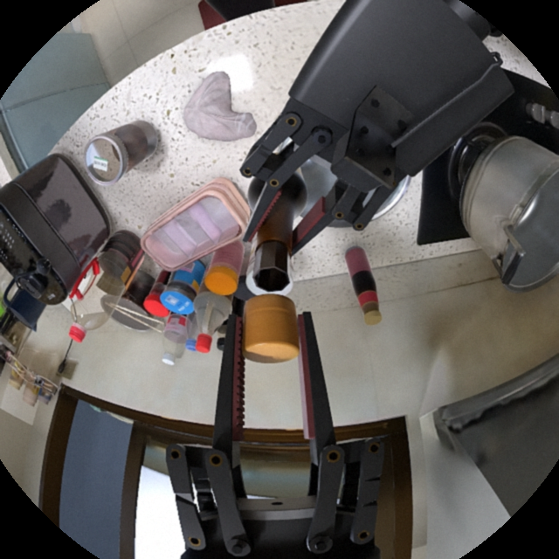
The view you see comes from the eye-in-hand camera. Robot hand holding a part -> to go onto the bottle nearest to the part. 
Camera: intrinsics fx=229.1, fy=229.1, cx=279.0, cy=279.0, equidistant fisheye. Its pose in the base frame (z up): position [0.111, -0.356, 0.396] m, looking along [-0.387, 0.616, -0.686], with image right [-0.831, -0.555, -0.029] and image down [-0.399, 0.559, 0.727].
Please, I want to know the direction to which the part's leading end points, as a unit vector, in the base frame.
[0.10, -0.02, -0.99]
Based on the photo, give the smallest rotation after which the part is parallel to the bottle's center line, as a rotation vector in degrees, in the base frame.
[1, 6, 0]
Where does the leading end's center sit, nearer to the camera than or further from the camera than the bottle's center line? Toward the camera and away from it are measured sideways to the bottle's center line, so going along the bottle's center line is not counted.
Nearer
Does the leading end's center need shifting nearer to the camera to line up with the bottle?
No
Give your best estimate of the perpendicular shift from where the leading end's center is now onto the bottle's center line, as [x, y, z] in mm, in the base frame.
[-2.1, 4.5, 0.0]
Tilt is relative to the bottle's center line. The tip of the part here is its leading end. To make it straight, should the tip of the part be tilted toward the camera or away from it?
The tip should be tilted 4° away from the camera.
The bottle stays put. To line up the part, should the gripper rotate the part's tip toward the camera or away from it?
Rotate the tip 4° away from the camera.
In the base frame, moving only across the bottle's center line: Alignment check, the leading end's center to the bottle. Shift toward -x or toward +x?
-x
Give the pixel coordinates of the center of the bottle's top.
(271, 280)
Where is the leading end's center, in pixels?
(269, 308)
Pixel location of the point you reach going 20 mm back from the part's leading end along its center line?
(270, 336)
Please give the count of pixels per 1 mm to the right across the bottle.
1.3
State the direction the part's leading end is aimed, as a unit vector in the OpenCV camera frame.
[-0.05, -0.77, 0.63]
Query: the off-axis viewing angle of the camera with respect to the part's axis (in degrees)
58
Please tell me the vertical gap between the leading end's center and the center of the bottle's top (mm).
29.3
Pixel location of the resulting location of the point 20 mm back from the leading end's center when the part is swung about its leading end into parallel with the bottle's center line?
(267, 335)
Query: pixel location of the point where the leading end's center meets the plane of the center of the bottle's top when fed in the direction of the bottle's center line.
(272, 275)
